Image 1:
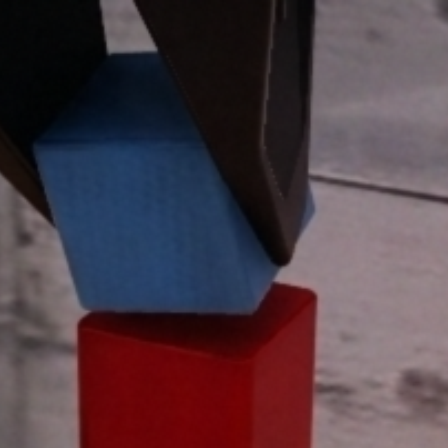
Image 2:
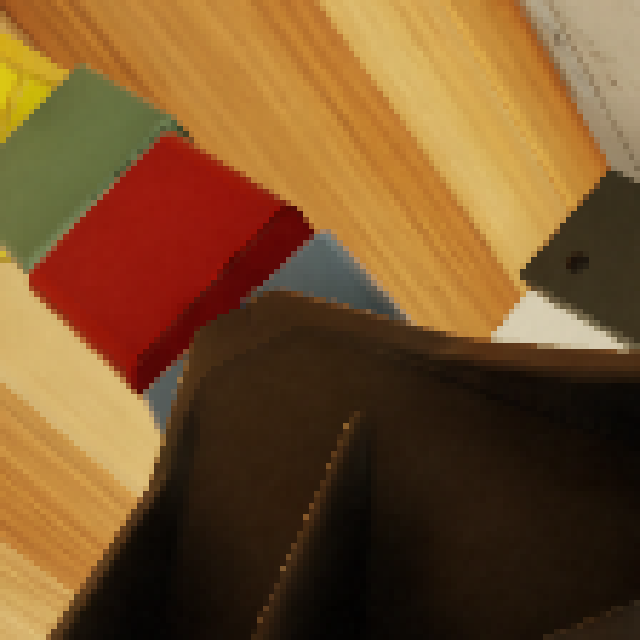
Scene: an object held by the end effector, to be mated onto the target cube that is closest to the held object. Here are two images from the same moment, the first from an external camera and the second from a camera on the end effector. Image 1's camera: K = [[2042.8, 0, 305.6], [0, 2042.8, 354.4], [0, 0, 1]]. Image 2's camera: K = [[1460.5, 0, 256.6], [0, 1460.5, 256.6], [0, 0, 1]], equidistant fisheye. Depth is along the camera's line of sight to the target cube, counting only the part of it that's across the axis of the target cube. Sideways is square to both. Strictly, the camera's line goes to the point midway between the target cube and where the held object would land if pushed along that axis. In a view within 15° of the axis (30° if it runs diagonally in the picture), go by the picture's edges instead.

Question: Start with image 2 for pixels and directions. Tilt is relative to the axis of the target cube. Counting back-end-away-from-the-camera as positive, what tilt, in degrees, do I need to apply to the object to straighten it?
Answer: 11 degrees

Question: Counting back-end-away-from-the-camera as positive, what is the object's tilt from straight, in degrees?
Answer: -11 degrees

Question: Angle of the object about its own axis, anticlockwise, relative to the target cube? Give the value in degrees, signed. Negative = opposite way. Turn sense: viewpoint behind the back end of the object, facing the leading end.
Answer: 3

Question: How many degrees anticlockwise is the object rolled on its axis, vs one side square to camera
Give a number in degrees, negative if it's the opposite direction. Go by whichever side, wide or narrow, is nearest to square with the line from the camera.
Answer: 9

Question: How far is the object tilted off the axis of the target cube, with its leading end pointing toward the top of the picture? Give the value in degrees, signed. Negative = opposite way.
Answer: 10

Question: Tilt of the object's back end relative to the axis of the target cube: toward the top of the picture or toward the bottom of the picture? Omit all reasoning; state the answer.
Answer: Down
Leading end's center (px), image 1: (201, 262)
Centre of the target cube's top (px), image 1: (199, 306)
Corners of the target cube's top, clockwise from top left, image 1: (68, 324), (155, 255), (324, 289), (248, 362)
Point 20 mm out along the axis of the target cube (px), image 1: (201, 185)
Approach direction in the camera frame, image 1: [-0.03, 0.90, 0.44]
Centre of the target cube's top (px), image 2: (268, 354)
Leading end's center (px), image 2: (302, 380)
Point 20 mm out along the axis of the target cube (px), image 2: (363, 428)
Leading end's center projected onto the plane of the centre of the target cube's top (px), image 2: (269, 354)
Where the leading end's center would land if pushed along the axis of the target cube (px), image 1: (200, 306)
